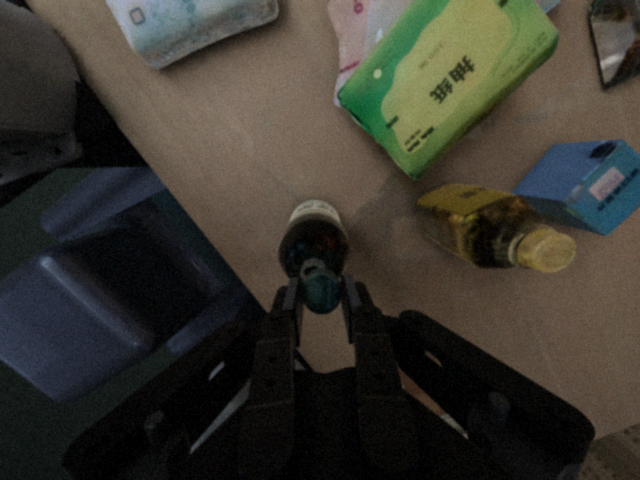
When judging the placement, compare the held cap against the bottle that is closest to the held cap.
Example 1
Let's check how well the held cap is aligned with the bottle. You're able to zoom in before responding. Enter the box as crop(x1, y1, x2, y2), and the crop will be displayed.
crop(260, 230, 360, 330)
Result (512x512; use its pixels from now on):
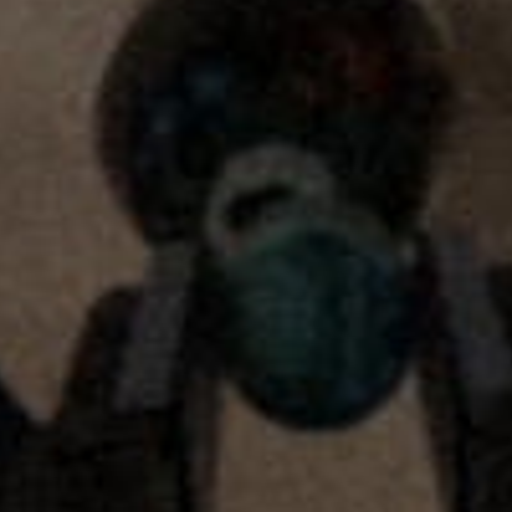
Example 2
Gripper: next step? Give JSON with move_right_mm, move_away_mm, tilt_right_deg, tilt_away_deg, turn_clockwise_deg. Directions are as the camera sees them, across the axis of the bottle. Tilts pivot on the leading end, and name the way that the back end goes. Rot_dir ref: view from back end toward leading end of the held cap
{"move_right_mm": -5.1, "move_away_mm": 3.3, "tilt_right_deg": 1, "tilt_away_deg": 12, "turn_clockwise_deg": 0}
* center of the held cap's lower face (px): (314, 290)
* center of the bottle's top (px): (275, 237)
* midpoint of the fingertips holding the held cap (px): (316, 333)
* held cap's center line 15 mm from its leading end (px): (314, 329)
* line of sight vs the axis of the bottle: 26 degrees
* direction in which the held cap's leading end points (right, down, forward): [0.01, -0.10, 0.99]
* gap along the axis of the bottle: 21.7 mm
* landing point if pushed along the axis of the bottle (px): (312, 215)
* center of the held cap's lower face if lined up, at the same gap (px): (273, 314)
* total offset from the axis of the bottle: 6.1 mm
